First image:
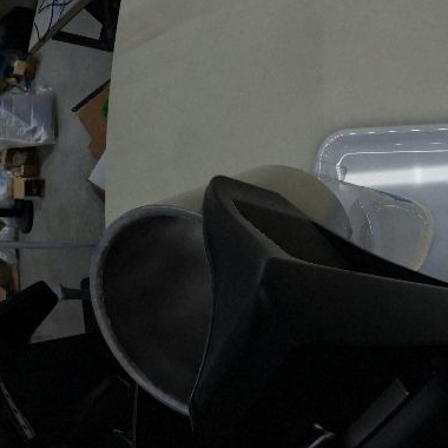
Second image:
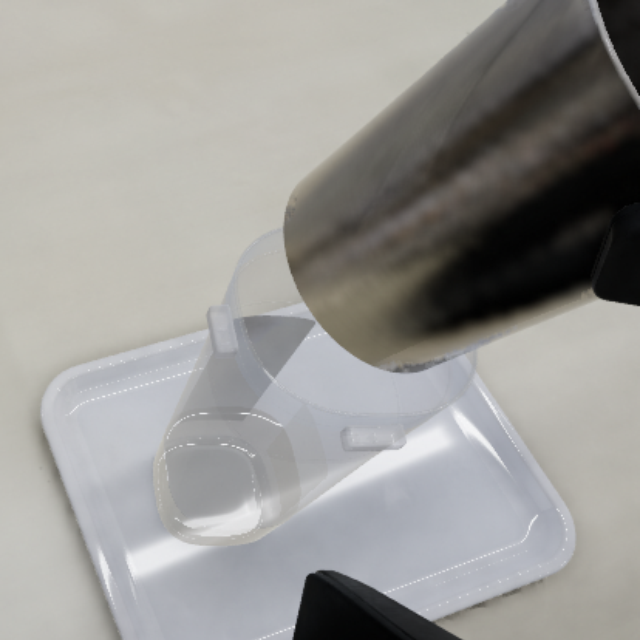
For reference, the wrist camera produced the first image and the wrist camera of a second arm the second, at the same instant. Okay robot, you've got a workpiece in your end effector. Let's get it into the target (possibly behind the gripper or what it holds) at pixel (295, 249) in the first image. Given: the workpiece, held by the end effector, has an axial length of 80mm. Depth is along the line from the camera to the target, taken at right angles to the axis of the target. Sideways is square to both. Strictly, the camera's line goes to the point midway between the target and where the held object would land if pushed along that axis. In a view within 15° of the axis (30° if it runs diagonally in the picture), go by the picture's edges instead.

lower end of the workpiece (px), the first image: [276, 242]
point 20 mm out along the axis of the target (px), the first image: [272, 252]
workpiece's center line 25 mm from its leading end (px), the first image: [255, 261]
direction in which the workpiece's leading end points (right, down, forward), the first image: [0.27, -0.21, 0.94]
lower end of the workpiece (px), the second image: [377, 265]
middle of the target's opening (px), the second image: [352, 314]
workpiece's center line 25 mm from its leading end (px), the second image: [452, 219]
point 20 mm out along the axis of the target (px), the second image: [384, 275]
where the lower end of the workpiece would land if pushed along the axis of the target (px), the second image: [348, 302]
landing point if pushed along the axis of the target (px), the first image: [298, 239]
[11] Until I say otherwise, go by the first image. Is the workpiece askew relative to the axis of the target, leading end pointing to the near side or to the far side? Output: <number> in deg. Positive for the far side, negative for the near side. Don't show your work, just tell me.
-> 12
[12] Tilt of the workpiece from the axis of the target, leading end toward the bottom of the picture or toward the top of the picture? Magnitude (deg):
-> up, 16°
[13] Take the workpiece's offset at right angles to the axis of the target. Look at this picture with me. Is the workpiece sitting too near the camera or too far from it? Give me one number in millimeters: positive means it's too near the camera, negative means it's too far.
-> +2.1 mm
